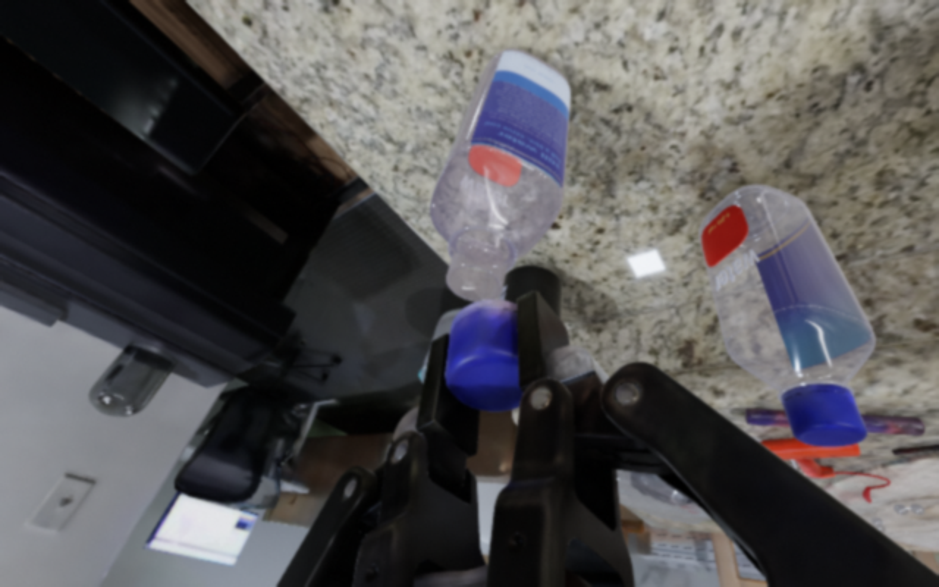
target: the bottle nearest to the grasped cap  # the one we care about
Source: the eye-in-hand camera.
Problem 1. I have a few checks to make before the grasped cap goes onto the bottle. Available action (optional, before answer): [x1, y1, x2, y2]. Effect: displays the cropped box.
[380, 200, 690, 510]
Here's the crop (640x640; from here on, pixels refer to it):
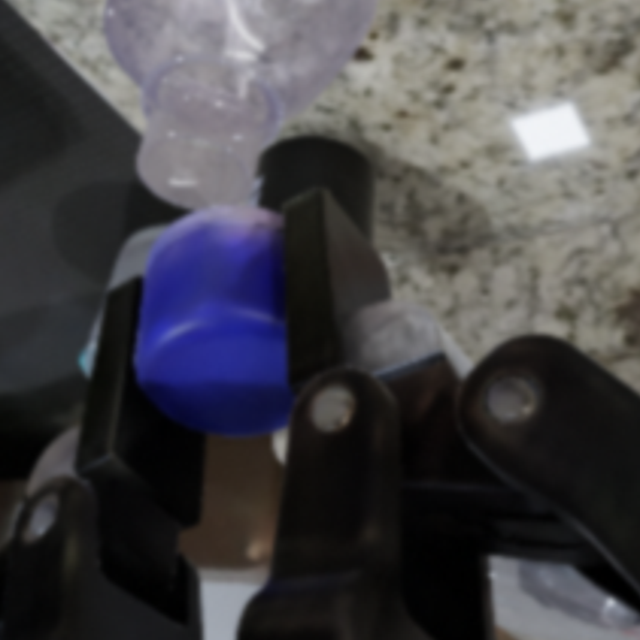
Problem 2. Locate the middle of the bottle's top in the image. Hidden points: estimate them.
(194, 173)
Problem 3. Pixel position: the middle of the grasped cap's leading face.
(236, 274)
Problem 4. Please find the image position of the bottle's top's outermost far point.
(188, 209)
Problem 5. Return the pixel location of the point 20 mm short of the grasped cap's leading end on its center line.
(233, 366)
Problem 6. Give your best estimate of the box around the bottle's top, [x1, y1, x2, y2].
[136, 132, 254, 211]
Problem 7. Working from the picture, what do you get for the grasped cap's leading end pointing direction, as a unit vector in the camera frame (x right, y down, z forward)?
[0.07, -0.61, 0.79]
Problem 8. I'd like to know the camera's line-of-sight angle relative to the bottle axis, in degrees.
51.1 degrees
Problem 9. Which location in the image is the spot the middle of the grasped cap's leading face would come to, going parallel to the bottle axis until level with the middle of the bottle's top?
(261, 137)
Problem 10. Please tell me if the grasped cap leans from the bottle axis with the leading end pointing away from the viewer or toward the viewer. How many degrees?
away, 14.5 degrees
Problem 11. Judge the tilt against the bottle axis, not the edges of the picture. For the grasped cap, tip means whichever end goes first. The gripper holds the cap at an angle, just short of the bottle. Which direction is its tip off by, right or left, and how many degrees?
Left, 5.6 degrees
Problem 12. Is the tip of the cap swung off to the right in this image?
No.
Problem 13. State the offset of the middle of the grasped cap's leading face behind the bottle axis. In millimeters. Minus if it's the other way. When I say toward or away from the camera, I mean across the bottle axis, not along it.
-15.3
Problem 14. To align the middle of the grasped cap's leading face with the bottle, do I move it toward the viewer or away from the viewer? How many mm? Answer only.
away, 15.3 mm
